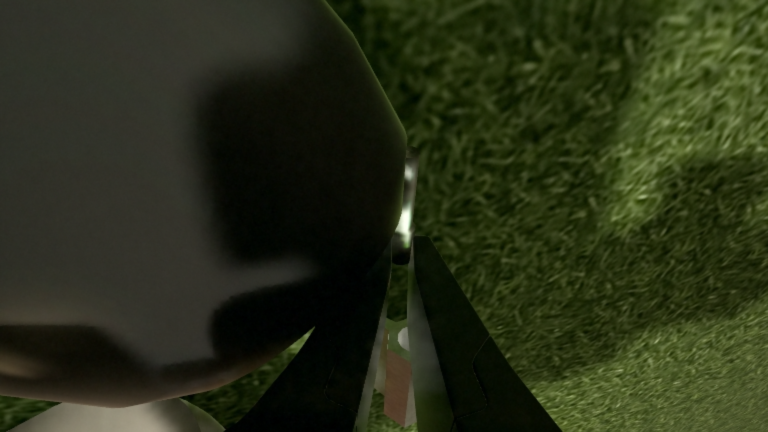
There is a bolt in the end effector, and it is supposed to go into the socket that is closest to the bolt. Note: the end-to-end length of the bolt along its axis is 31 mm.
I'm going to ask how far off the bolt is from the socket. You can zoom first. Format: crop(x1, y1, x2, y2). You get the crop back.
crop(270, 150, 540, 420)
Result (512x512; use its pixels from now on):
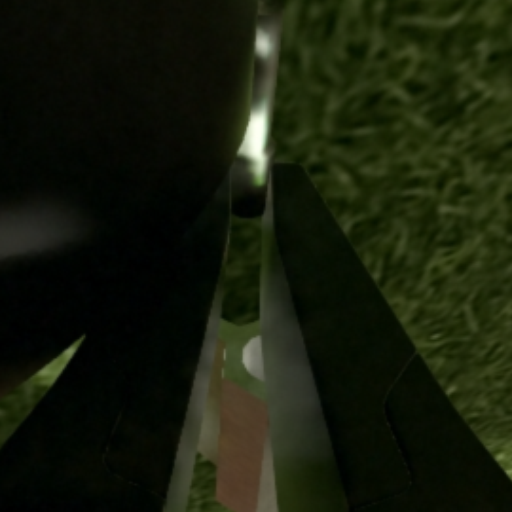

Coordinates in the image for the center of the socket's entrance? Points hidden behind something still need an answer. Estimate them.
(271, 357)

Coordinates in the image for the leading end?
(247, 201)

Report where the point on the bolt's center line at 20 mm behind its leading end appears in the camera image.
(257, 82)

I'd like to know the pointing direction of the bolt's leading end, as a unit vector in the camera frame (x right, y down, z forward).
[-0.04, 0.75, 0.67]

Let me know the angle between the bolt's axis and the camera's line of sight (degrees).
43.7

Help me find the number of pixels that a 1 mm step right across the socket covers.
6.7

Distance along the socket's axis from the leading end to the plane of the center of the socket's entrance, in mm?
29 mm

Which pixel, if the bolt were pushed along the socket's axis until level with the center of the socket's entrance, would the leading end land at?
(237, 337)

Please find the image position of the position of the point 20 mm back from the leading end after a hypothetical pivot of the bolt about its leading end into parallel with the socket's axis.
(255, 80)

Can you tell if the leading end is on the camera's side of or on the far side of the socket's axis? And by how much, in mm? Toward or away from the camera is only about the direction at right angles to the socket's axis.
3 mm to the far side

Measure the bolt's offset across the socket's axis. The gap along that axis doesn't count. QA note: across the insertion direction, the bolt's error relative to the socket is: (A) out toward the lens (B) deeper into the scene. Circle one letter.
B

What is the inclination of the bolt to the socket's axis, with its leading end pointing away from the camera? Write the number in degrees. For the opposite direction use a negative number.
0.9

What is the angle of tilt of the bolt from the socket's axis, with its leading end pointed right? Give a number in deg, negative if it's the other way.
-0.8
